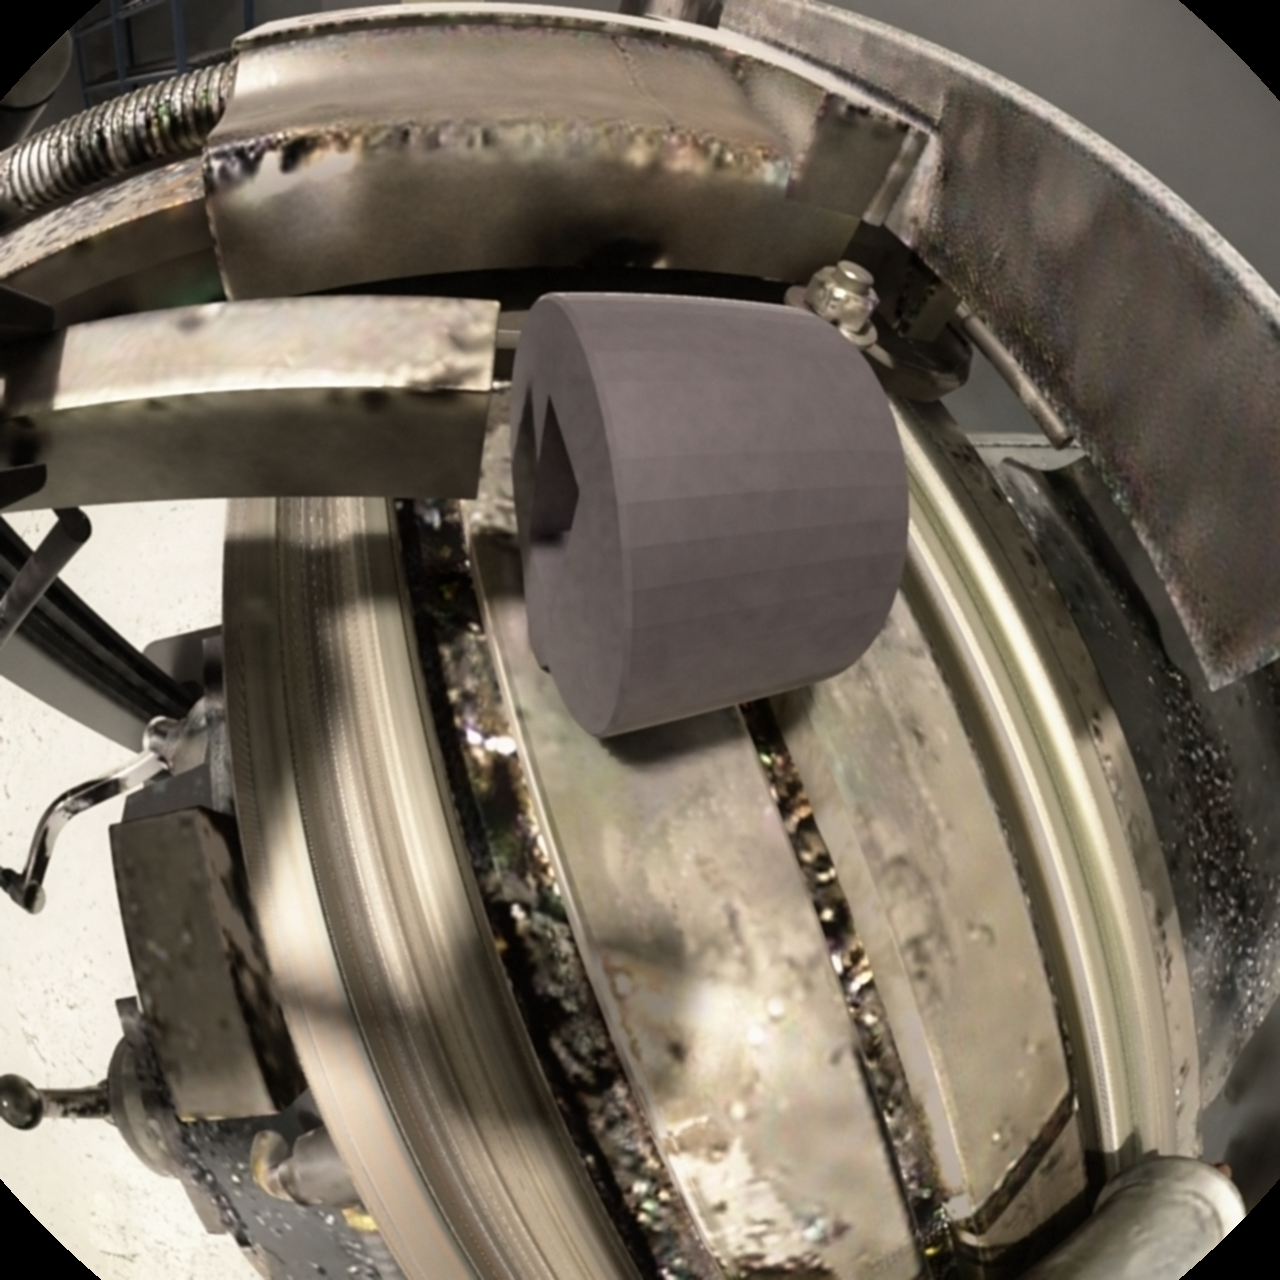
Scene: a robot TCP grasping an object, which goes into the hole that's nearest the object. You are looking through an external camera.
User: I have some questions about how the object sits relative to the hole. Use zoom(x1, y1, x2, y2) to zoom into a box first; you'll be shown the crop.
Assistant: zoom(0, 0, 760, 760)
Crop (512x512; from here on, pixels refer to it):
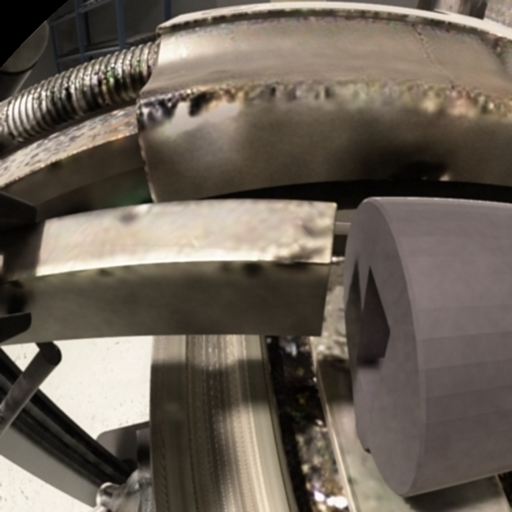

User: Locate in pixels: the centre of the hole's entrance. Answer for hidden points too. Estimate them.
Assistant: [369, 349]

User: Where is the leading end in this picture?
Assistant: [327, 276]

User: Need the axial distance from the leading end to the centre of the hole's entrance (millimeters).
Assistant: 7

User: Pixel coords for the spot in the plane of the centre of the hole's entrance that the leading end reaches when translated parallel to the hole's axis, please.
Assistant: [358, 273]

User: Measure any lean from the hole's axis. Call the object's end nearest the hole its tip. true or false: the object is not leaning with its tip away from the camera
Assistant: true

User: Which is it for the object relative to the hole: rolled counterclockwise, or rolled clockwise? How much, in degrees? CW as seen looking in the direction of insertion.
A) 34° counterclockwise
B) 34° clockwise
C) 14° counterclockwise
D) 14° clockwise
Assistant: D
